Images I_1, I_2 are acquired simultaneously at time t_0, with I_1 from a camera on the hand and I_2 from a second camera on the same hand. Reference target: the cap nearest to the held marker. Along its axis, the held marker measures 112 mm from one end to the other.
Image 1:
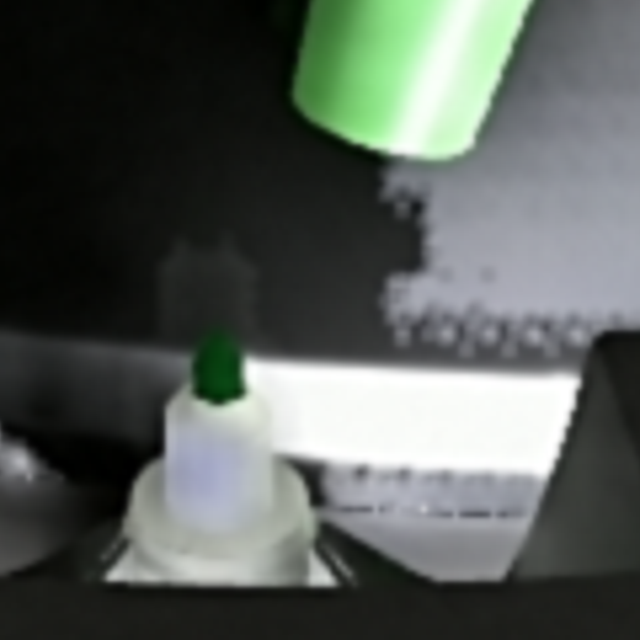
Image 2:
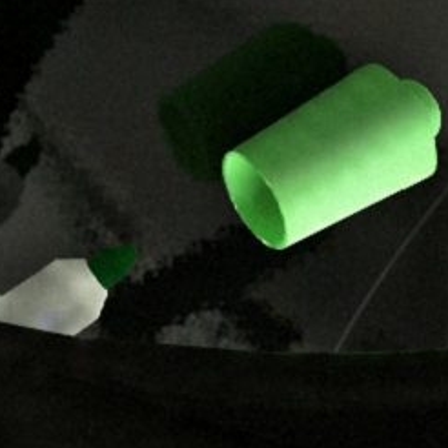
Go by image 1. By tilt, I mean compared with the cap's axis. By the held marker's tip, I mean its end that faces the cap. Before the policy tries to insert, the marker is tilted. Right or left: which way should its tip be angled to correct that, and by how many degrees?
Right, 13 degrees

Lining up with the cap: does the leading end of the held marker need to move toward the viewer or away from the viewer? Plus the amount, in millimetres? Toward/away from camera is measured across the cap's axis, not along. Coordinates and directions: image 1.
7 mm away

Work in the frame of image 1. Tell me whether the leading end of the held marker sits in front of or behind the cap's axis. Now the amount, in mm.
7 mm in front

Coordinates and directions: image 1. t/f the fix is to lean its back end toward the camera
true
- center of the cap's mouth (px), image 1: (382, 116)
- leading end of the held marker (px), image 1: (218, 335)
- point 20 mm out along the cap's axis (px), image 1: (318, 317)
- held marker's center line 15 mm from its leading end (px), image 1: (219, 464)
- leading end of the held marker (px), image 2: (135, 248)
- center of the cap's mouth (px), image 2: (253, 201)
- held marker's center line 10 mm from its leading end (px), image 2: (70, 293)
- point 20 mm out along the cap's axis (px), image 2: (132, 270)
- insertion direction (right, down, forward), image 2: [0.87, -0.49, 0.09]
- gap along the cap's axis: 20 mm
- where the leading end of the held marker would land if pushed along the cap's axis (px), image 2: (272, 170)
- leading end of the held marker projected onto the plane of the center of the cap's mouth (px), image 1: (281, 120)

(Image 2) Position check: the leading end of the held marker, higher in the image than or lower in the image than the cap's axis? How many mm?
2 mm higher

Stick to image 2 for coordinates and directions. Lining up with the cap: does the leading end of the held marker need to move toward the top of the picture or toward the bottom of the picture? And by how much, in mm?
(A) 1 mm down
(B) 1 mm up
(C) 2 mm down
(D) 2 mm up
C

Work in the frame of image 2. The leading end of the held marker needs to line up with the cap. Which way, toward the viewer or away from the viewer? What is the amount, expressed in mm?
10 mm away

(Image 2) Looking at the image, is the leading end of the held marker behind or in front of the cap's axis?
in front
